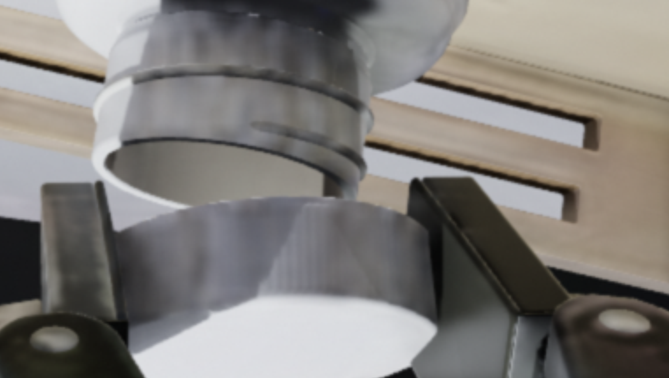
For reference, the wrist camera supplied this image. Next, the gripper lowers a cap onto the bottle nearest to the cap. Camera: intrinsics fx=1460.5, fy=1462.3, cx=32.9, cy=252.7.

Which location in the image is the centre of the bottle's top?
(222, 182)

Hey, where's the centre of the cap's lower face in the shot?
(255, 261)

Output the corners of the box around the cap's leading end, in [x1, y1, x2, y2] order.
[84, 194, 432, 314]

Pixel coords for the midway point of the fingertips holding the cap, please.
(249, 254)

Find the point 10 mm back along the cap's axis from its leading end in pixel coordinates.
(262, 343)

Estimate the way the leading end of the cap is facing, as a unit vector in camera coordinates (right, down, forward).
[-0.03, -0.94, 0.35]

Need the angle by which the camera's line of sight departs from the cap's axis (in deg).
70°

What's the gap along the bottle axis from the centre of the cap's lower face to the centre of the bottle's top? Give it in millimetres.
14.1 mm

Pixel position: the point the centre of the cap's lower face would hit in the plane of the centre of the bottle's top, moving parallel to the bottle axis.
(272, 147)

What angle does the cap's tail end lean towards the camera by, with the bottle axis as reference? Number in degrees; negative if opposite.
7

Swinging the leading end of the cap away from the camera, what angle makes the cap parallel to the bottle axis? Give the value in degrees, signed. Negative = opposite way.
-7

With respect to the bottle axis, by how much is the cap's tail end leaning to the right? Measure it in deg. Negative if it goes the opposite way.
12

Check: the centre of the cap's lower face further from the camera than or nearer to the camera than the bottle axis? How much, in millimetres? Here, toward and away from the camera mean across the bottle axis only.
nearer, 17.5 mm
